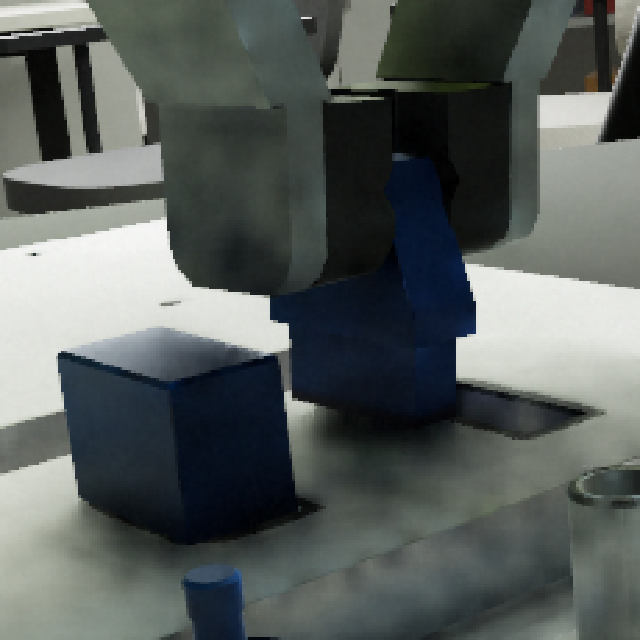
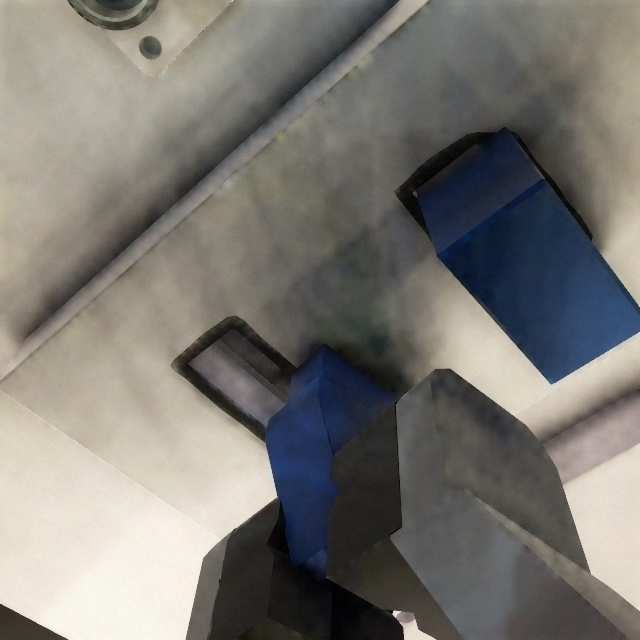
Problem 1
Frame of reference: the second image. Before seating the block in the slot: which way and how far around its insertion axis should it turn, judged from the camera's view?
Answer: clockwise 9°
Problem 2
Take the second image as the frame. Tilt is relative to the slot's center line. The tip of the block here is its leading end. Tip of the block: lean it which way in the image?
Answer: Left
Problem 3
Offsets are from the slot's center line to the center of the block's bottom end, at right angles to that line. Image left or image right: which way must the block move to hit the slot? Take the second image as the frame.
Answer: Image left
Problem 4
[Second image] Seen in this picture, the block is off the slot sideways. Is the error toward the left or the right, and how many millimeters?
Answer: Toward the right, 13 mm
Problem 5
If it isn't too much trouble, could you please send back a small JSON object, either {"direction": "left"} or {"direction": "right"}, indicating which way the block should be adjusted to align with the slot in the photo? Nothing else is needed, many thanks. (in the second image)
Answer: {"direction": "left"}
